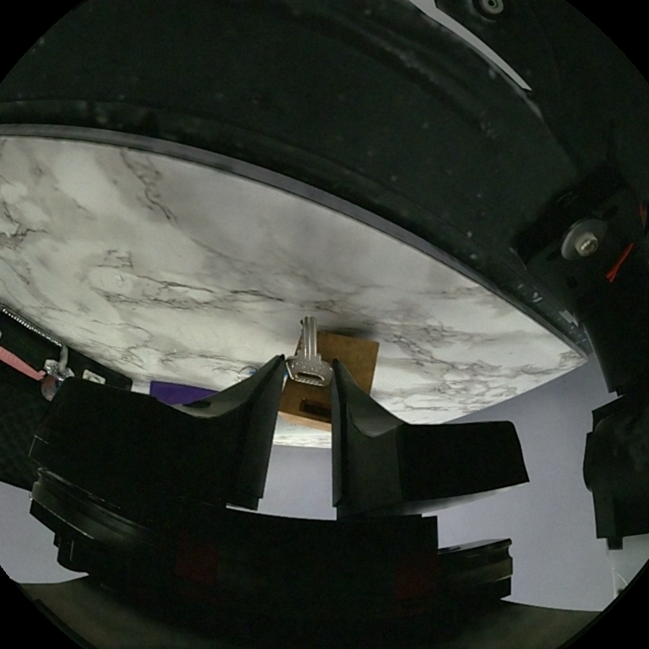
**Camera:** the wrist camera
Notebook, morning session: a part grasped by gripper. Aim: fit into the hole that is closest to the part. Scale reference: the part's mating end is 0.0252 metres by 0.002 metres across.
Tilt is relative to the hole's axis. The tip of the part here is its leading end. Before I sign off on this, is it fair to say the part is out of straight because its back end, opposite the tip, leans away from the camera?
Yes
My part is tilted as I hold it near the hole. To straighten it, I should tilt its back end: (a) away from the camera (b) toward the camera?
b
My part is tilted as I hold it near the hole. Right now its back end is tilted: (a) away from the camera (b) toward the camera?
a
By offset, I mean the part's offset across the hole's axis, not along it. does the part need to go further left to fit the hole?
no
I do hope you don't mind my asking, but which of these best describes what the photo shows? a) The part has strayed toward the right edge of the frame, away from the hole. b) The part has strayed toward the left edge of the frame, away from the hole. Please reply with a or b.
b
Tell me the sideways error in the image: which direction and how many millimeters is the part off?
Left, 3.7 mm
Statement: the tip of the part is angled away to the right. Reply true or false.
false
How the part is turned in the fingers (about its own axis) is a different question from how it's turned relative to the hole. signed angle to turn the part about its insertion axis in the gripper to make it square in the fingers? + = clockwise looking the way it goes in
-9°
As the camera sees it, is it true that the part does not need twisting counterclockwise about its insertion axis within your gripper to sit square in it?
No
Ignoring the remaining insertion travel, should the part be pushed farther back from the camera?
No.
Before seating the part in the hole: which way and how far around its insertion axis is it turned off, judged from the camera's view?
counterclockwise 2°
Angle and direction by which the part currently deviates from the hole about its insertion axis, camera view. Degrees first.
2° counterclockwise
